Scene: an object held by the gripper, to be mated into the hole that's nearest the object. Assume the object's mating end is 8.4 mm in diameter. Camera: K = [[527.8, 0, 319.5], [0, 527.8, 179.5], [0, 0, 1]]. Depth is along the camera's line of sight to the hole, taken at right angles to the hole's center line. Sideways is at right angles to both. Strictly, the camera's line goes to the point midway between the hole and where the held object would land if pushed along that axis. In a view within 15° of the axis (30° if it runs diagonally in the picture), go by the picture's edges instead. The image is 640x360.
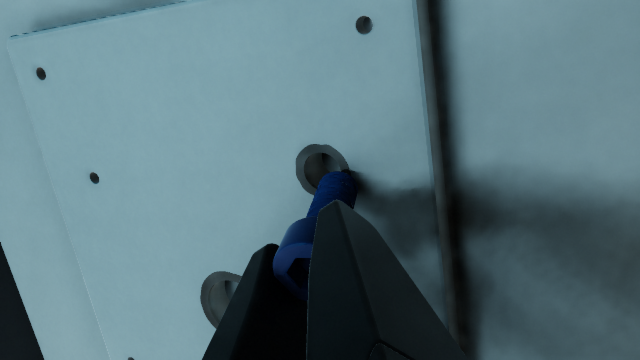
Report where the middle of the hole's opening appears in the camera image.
[322, 172]
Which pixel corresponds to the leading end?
[338, 187]
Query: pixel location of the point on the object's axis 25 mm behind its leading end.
[312, 259]
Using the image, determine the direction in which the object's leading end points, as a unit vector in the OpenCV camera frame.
[0.21, -0.48, 0.85]
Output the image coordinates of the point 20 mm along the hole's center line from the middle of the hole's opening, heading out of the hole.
[278, 207]
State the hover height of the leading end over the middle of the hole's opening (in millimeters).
2.0 mm
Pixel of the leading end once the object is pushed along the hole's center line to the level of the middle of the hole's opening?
[342, 184]
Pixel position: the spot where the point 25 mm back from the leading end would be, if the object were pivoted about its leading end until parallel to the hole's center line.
[284, 238]
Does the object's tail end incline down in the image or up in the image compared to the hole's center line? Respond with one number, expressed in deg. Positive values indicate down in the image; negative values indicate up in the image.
+13.5
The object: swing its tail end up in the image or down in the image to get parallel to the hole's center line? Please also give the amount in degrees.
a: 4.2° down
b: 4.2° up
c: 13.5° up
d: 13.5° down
c
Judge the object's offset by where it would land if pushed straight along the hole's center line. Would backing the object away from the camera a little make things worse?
No
